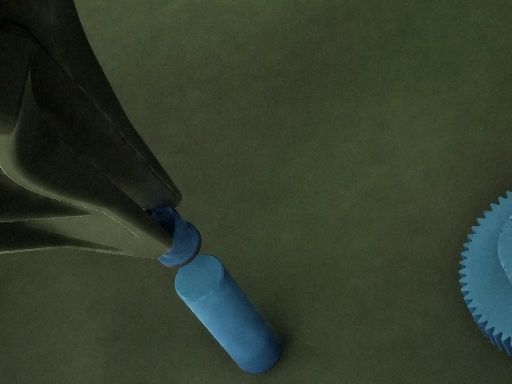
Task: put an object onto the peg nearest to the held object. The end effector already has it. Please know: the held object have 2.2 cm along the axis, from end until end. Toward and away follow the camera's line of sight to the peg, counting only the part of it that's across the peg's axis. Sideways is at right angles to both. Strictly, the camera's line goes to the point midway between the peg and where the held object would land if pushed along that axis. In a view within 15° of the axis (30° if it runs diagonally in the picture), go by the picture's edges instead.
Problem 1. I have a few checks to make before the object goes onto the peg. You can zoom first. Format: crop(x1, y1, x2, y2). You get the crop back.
crop(120, 180, 260, 320)
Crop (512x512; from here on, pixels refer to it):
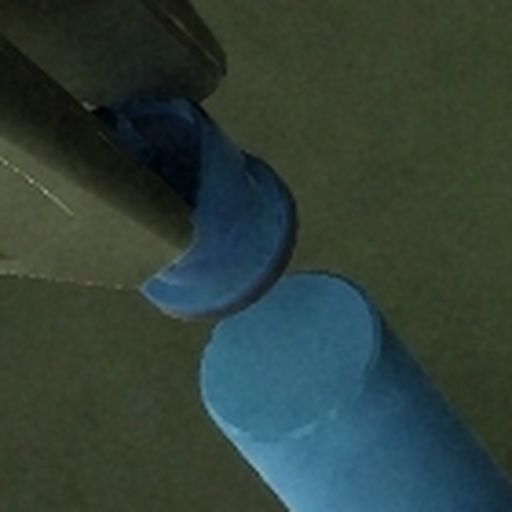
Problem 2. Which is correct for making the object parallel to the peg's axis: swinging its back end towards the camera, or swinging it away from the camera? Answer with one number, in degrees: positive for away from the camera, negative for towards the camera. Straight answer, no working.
6.0
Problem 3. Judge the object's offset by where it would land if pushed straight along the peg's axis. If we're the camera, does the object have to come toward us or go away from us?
toward us
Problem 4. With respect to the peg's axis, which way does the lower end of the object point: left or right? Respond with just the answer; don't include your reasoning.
right
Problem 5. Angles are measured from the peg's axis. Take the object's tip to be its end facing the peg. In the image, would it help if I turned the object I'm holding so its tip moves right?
No
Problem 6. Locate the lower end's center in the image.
(219, 241)
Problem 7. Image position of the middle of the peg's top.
(287, 353)
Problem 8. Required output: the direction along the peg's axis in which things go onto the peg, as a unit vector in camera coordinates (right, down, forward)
[0.37, 0.54, 0.75]
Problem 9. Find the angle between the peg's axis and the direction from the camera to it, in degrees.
39.6°
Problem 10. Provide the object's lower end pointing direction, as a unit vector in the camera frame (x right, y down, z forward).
[0.37, 0.43, 0.82]
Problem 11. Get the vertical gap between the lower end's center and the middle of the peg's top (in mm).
8.9 mm
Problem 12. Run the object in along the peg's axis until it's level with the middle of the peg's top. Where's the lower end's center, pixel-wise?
(264, 298)
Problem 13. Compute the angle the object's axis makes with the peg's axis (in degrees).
7.2°
